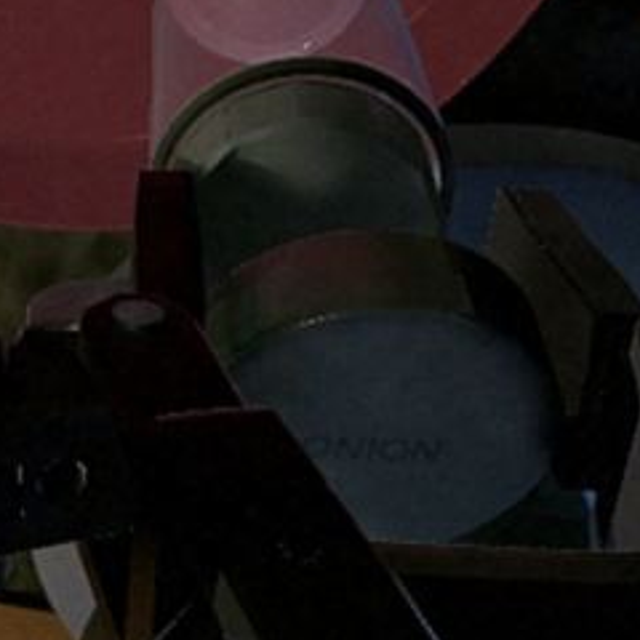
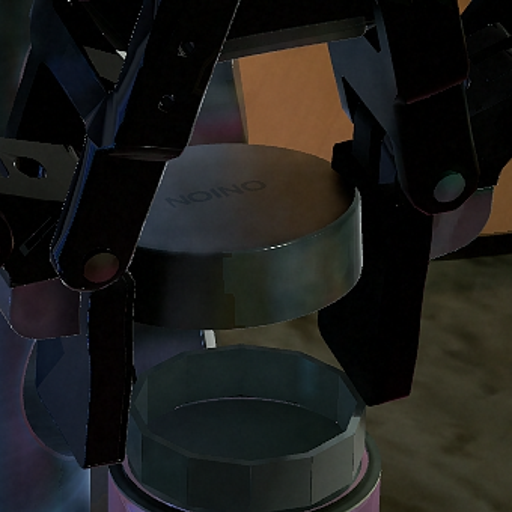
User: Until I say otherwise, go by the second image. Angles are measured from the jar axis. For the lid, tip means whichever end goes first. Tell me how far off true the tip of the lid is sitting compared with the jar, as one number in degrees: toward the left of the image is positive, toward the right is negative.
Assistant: -4°
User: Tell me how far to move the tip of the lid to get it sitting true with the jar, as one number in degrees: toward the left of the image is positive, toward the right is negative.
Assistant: 4°
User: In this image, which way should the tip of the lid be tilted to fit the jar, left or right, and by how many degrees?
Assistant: Left, 4 degrees
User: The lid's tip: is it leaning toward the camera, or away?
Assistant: toward
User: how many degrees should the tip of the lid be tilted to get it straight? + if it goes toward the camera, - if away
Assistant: -4°
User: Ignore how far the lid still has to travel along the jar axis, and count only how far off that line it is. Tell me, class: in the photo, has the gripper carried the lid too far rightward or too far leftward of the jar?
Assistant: It has carried it too far leftward.
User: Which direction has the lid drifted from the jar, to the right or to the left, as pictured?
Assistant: It has drifted to the left.
